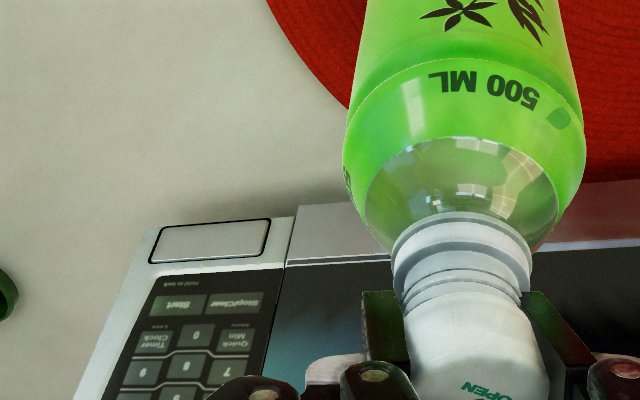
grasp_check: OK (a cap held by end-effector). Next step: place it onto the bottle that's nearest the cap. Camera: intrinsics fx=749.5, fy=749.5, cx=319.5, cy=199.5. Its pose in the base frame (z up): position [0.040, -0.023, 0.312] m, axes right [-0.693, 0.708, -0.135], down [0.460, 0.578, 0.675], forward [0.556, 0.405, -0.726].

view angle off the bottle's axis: 52°
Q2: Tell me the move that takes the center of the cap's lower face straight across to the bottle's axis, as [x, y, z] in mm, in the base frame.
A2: [1.3, 1.6, 0.0]
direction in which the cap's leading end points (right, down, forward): [0.00, -0.57, 0.82]
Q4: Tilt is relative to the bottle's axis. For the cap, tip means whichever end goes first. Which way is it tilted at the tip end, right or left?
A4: left
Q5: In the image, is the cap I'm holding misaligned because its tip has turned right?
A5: No
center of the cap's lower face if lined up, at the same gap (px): [460, 347]
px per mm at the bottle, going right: 4.7
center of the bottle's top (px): [460, 332]
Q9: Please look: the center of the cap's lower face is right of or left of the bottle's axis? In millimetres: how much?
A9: 0.0 mm
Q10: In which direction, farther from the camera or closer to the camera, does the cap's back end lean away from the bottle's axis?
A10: closer
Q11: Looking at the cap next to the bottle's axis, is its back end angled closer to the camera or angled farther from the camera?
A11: closer
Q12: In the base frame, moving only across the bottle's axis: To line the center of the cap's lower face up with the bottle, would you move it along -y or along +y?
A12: +y
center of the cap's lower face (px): [460, 342]
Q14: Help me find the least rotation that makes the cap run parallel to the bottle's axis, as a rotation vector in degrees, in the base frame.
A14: [0, 11, 0]
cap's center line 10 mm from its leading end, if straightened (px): [461, 382]
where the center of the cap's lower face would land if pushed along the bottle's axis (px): [460, 326]
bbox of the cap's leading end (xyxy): [390, 288, 532, 390]
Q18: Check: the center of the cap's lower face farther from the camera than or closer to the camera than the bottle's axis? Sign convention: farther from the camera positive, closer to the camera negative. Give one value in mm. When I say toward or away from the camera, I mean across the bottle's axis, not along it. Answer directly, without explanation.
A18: -2.0
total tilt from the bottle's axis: 11°
